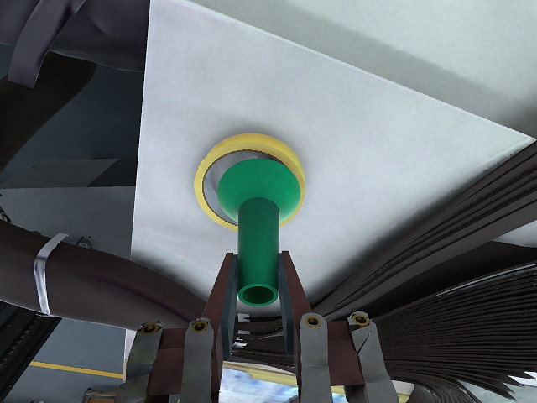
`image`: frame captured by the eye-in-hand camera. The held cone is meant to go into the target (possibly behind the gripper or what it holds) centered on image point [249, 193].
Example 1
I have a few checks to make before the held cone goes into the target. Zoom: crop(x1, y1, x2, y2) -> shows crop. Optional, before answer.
crop(60, 70, 340, 350)
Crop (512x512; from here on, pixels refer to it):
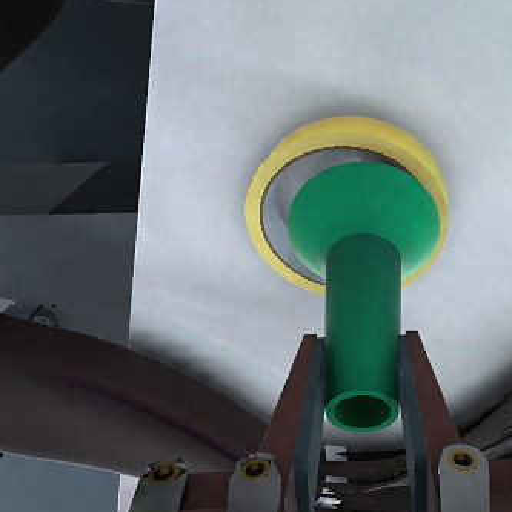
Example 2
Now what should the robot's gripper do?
Tilt the held cone's rear end 4 deg toward the camera, pivoting on its leading end. Move the held cone 8.1 mm left and 3.9 mm away from the camera. Then guide it straight in.
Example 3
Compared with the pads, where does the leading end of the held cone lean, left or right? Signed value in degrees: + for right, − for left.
1
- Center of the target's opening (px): (346, 225)
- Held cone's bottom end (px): (363, 228)
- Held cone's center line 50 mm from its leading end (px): (362, 307)
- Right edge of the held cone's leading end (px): (438, 234)
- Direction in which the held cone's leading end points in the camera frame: [-0.02, -0.62, 0.79]
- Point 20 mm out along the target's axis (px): (343, 248)
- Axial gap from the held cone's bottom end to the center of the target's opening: 7.7 mm
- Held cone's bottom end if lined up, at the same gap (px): (345, 234)
